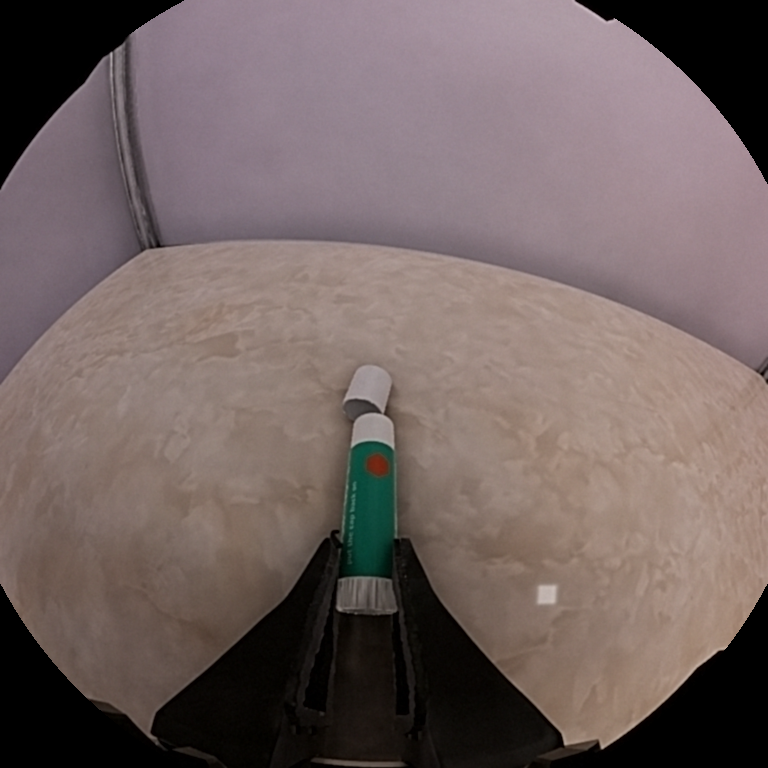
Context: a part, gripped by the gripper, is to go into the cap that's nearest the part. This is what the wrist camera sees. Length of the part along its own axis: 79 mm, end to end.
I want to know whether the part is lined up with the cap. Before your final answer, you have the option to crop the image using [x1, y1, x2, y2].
[270, 390, 470, 590]
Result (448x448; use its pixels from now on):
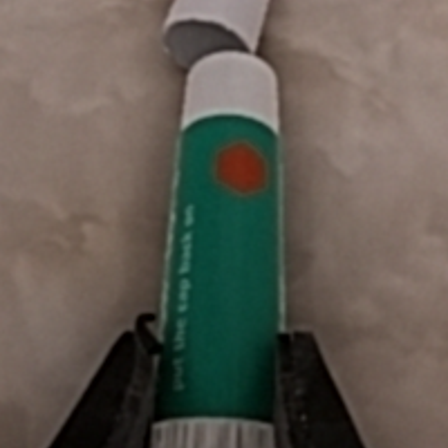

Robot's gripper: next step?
Tilt the part's rear end 10° left and 9° to the far side, pivoting on its leading end. Move the part 7.1 mm left and 0.6 mm to the near side. Then guide it straight in.
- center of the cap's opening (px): [206, 48]
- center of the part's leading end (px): [232, 81]
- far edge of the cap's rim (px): [199, 72]
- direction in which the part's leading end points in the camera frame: [0.01, -0.64, 0.77]
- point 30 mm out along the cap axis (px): [163, 175]
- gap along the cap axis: 5.4 mm
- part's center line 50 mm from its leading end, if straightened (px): [160, 318]
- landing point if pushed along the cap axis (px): [238, 60]
